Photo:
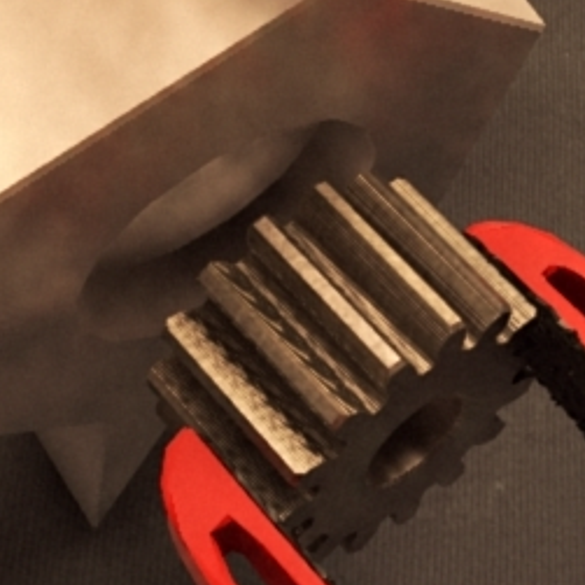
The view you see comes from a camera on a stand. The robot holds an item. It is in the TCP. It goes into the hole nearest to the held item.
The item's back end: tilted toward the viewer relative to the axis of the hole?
yes
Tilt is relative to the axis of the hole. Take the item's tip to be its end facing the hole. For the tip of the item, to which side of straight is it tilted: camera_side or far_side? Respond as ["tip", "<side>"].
["tip", "far_side"]
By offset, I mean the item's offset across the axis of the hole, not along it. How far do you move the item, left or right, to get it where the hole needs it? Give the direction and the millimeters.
1.2 mm left
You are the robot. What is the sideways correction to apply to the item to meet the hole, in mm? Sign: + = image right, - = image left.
-1.2 mm
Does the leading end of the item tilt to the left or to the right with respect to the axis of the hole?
left
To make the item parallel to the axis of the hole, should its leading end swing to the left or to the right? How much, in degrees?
8 degrees right
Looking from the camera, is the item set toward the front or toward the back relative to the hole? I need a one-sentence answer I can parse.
It is set toward the front.
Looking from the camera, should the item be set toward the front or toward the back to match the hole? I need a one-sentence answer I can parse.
It should be set toward the back.
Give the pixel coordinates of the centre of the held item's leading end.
[285, 299]
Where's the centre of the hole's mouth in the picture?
[230, 234]
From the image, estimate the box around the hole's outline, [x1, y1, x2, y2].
[77, 119, 375, 340]
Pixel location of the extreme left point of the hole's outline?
[84, 331]
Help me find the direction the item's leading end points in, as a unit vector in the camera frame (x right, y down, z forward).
[-0.65, -0.65, 0.39]
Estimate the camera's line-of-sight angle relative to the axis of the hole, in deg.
68
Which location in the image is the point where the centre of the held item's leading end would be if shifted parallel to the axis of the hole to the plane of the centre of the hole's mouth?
[232, 221]
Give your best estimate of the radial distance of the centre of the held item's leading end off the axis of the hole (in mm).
3.6
